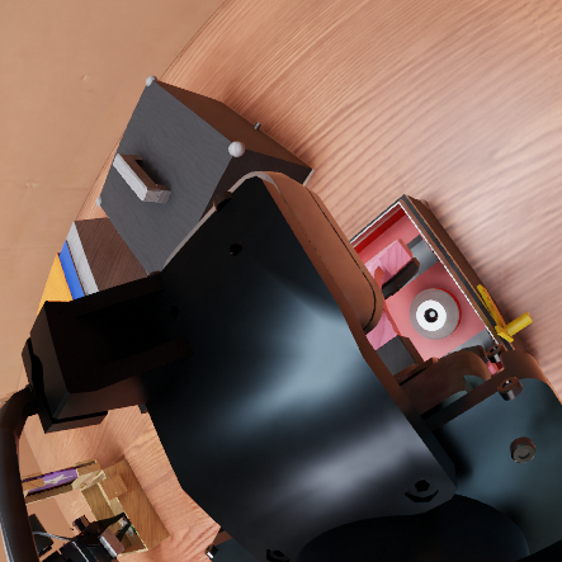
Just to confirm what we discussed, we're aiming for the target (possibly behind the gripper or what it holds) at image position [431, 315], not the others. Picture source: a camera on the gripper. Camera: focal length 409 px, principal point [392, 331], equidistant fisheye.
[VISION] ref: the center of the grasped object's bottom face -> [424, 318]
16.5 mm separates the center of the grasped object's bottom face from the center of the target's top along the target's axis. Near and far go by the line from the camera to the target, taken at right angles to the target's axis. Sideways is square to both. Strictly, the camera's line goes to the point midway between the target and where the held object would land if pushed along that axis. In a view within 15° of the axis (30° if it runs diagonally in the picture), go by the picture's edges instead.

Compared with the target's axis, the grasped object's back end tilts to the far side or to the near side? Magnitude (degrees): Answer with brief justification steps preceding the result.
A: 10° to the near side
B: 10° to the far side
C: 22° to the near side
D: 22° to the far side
Leading end at [424, 318]
50 mm back along its center line: [423, 345]
If it were straight, that would be at [398, 331]
The difference has a component of 14.2 px to the near side
At about 1.65 px/mm, that's 14.2 / 1.65 = 8.6 mm
Its back end leans asin(8.6 / 50) = 10° that way, so its leading end points to the far side
Answer: A
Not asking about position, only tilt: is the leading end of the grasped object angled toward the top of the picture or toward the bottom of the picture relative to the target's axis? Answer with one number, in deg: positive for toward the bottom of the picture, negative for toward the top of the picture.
-15
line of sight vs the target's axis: 18°
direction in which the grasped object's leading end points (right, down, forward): [0.10, -0.32, 0.94]
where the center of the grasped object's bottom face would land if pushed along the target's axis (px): [431, 315]
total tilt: 18°
